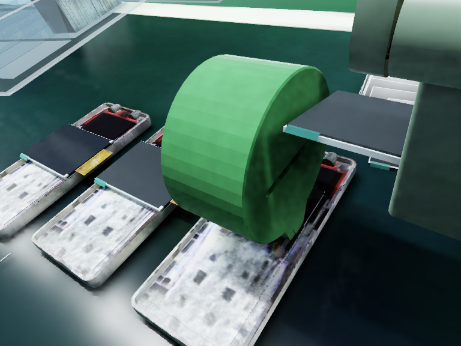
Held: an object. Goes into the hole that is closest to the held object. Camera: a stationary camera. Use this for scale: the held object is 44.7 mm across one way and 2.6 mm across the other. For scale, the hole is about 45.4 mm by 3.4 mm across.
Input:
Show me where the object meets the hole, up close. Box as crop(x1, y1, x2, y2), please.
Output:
crop(181, 0, 461, 280)
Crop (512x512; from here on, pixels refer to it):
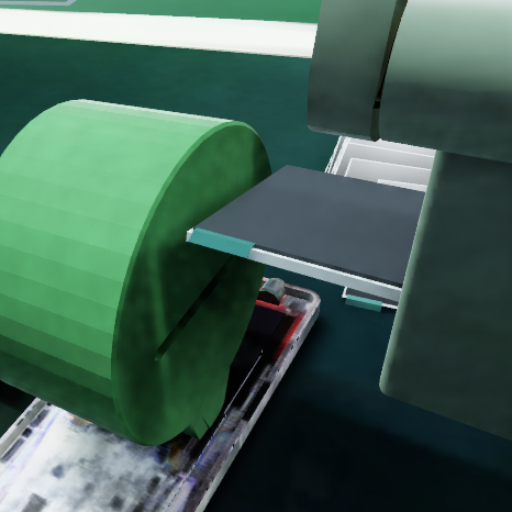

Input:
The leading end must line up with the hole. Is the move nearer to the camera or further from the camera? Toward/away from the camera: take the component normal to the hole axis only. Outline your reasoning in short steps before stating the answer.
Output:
Leading end at (237, 199), hole at (206, 292)
Gap along the axis ≈ 5.9 mm
Pushed straight in, it lands at (210, 193)
Its miss has a component of 23.3 px nearer to the camera
Scale that way ≈ 1.86 px/mm
Offset = 23.3 / 1.86 = 12.5 mm
Answer: Further

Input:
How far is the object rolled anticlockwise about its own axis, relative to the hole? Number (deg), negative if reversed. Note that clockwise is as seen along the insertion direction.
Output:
-14

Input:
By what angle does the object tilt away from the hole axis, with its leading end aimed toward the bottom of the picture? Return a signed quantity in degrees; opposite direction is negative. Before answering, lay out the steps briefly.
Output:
Leading end at (237, 199)
20 mm back along its center line: (340, 222)
If it were straight, that would be at (340, 220)
The difference has a component of 1.9 px toward the bottom of the picture
At about 5.71 px/mm, that's 1.9 / 5.71 = 0.3 mm
Its rear end leans asin(0.3 / 20) = 1° that way, so its leading end points toward the top of the picture
Answer: -1
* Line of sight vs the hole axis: 68 deg
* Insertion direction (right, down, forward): [-0.81, -0.29, 0.52]
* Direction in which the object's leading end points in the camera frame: [-0.80, -0.30, 0.51]
